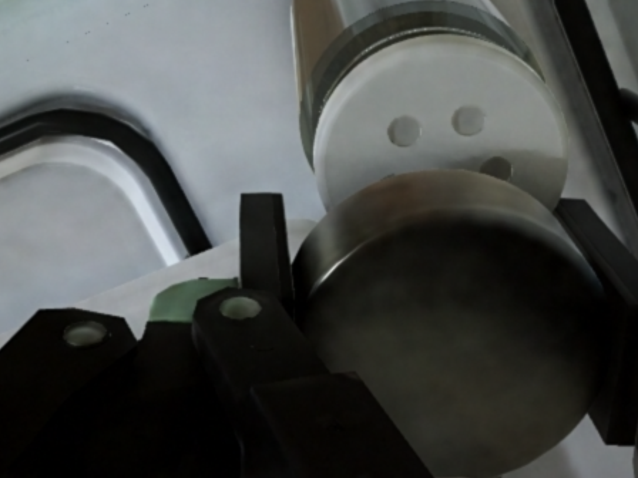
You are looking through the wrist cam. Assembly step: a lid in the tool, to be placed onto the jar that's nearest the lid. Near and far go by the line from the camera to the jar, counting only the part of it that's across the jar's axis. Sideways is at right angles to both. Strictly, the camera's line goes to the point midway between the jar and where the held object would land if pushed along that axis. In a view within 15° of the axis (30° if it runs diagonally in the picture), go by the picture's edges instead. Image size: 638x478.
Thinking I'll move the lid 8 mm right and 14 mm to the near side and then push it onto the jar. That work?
Not yet. Tilt the lid's back end 3° left, pivoting on its leading end. Then make that move, and slide it straight on.
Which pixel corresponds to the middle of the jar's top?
(442, 166)
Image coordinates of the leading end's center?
(430, 302)
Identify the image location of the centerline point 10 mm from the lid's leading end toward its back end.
(445, 341)
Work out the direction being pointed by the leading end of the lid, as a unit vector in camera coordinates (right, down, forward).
[0.00, -0.33, 0.94]
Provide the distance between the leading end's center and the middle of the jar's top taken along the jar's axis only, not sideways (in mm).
14
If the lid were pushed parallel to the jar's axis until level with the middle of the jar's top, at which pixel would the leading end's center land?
(417, 257)
